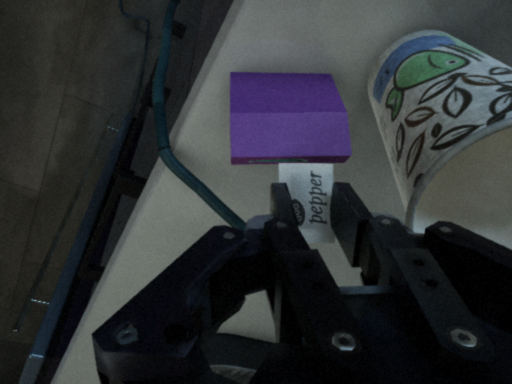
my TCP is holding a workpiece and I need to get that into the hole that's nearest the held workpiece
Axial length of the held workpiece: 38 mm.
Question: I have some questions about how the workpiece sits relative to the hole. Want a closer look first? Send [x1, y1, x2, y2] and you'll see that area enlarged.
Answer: [220, 90, 400, 270]
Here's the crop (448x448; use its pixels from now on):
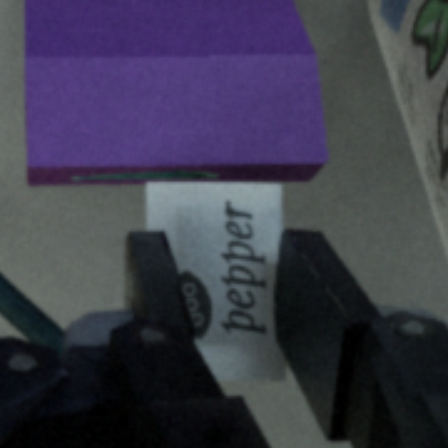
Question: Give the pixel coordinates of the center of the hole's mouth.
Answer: (142, 175)
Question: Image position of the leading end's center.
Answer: (214, 182)
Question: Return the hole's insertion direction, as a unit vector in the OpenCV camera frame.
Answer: [-0.04, -0.97, 0.26]
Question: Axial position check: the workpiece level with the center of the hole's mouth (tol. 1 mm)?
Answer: No
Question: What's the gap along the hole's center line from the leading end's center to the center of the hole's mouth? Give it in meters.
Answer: 0.006 m
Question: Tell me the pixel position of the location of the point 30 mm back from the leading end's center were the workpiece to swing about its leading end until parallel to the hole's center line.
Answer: (226, 335)
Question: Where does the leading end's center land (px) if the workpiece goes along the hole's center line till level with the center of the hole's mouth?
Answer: (212, 151)
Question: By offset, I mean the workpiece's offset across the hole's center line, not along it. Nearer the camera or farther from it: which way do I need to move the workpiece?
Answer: Farther from it.
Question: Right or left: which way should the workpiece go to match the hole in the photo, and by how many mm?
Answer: Left, 14 mm
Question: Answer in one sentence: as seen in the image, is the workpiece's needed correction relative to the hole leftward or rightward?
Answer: Its needed correction is leftward.
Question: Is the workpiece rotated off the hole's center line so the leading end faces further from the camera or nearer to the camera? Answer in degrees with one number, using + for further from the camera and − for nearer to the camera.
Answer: -6.3
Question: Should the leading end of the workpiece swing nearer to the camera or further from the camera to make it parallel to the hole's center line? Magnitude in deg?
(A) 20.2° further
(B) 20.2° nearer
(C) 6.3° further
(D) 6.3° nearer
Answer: C
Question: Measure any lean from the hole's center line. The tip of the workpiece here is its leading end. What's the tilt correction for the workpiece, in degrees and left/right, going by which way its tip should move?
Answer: 3.0° left
